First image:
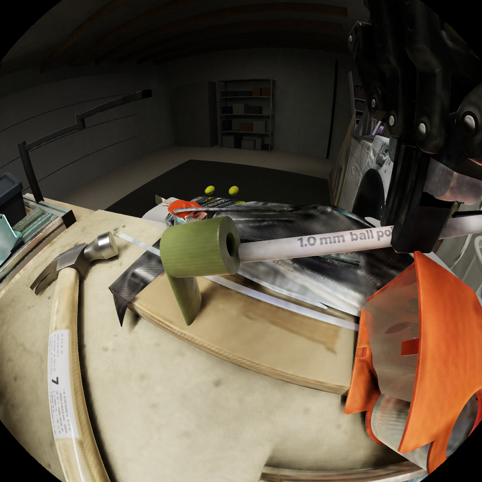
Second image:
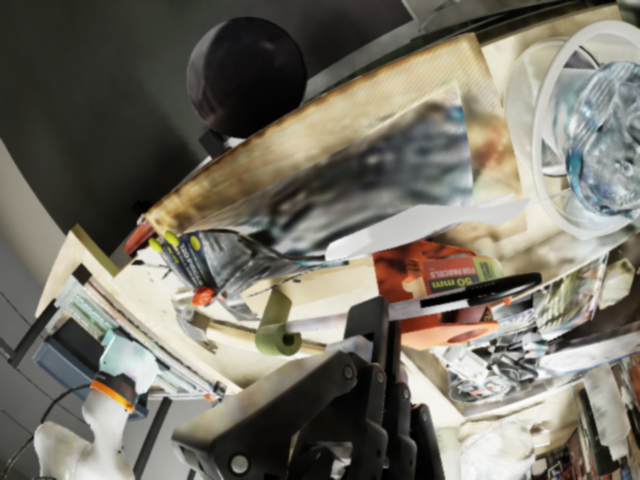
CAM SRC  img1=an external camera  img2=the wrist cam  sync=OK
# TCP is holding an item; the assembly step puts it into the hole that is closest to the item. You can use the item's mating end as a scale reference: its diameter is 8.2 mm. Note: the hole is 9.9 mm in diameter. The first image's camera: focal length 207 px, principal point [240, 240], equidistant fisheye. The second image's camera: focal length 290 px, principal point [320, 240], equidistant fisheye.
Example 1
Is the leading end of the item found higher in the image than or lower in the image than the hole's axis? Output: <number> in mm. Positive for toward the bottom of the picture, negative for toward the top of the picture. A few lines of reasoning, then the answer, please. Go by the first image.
Leading end at [241, 253], hole at [231, 244]
Gap along the axis ≈ 1.0 mm
Pushed straight in, it lands at [239, 253]
Its miss has a component of 9.5 px toward the bottom of the picture
Scale that way ≈ 2.46 px/mm
Offset = 9.5 / 2.46 = 3.9 mm
Answer: +3.9

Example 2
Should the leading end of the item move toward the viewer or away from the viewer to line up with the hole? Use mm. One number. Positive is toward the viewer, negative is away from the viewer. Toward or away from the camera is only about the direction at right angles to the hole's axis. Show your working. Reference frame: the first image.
The first image: leading end at [241, 253], hole at [231, 244]
The second image: leading end at [289, 326], hole at [288, 339]
Let g be the gap along the axis, d the offset away from the first image's camera, and s the offset downward in the first image
s ≈ 3.8 mm
In the first image it looks 3.7 mm out along the axis: 0.93 g + 0.36 d - 0.01 s = 3.7
In the second image it looks -8.6 mm across the axis (down is positive): -0.94 d - 0.33 s = -8.6
Solving: g = 1.0 mm, d = 7.8 mm
Answer: +7.8

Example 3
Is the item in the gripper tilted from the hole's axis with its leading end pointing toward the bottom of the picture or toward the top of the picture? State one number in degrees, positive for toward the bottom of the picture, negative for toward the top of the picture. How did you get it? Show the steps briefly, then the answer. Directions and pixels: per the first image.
Leading end at [241, 253]
50 mm back along its center line: [362, 239]
If it were straight, that would be at [361, 237]
The difference has a component of 1.9 px toward the bottom of the picture
At about 2.56 px/mm, that's 1.9 / 2.56 = 0.7 mm
Its tail end leans asin(0.7 / 50) = 1° that way, so its leading end points toward the top of the picture
Answer: -1
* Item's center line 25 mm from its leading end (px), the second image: [314, 324]
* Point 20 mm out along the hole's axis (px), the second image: [307, 338]
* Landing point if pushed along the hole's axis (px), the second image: [288, 327]
